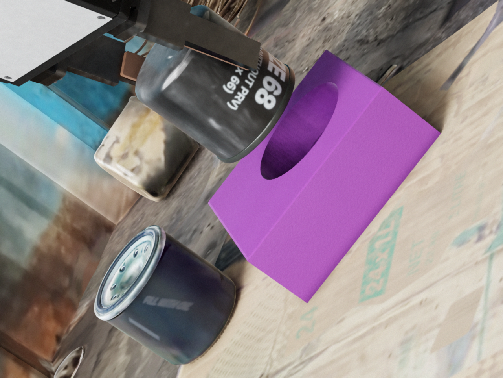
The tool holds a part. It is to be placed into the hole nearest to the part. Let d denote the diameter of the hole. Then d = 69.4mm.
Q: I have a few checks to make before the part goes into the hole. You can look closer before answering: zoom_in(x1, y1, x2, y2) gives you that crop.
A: zoom_in(130, 0, 380, 250)
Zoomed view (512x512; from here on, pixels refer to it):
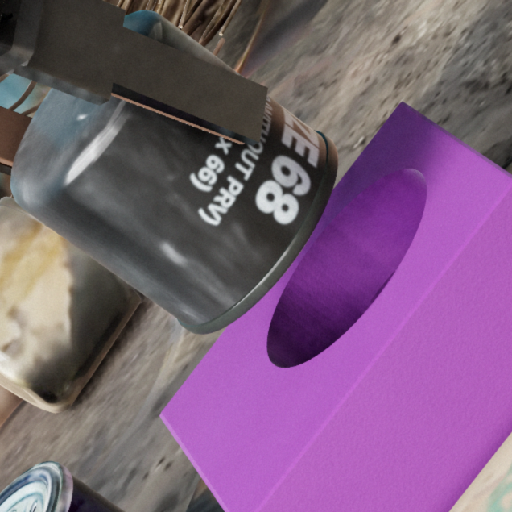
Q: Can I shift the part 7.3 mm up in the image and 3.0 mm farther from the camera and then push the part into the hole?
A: Yes. It's already straight, so go ahead.
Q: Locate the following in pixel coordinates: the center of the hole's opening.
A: (345, 267)
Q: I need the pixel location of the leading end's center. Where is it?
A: (263, 238)
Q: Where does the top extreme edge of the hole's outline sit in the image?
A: (418, 170)
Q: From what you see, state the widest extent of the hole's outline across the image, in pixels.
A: 242
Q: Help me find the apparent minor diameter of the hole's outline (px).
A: 83
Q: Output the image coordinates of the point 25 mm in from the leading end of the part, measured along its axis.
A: (196, 188)
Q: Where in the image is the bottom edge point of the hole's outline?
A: (272, 363)
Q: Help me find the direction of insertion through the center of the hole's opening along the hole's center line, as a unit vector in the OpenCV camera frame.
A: [0.76, 0.55, 0.34]
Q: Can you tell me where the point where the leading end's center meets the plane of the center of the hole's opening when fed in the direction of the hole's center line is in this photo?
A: (332, 290)
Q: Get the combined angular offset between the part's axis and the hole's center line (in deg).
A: 1.8
